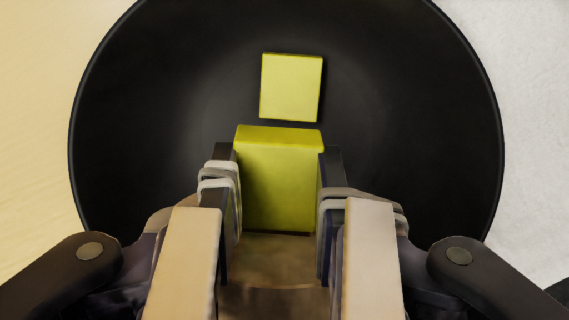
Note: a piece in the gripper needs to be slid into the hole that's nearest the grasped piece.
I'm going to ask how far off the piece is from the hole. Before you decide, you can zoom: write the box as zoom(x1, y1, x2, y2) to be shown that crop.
zoom(180, 110, 360, 290)
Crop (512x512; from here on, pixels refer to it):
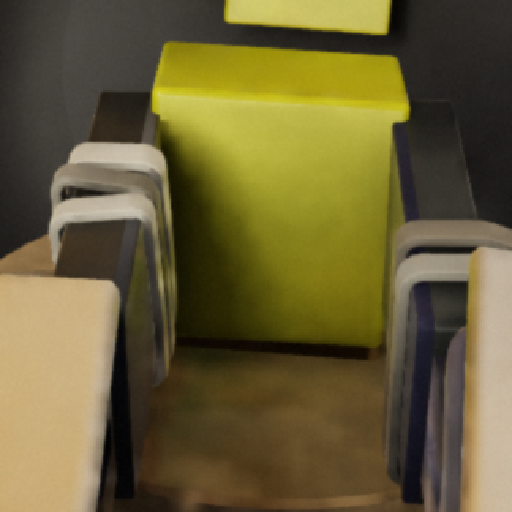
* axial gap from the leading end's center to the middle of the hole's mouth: 0.0022 m
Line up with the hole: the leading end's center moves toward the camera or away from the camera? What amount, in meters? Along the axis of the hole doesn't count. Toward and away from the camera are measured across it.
away, 0.0015 m
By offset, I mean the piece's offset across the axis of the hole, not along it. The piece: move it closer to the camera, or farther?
Farther
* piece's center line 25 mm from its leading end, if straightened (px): (279, 104)
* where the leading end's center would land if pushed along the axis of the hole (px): (262, 325)
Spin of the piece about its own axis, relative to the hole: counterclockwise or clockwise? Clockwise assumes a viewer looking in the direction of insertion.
counterclockwise
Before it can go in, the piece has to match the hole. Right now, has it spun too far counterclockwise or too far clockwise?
counterclockwise
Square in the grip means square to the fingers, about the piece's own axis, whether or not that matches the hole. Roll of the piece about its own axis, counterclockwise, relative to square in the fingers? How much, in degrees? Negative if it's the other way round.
0
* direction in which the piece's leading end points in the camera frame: [-0.08, 0.91, 0.41]
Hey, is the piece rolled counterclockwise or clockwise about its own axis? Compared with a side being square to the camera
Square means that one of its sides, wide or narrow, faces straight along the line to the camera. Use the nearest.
counterclockwise
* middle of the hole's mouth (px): (262, 319)
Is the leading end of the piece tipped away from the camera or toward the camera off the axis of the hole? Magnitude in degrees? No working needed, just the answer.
away, 4 deg
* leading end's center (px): (264, 308)
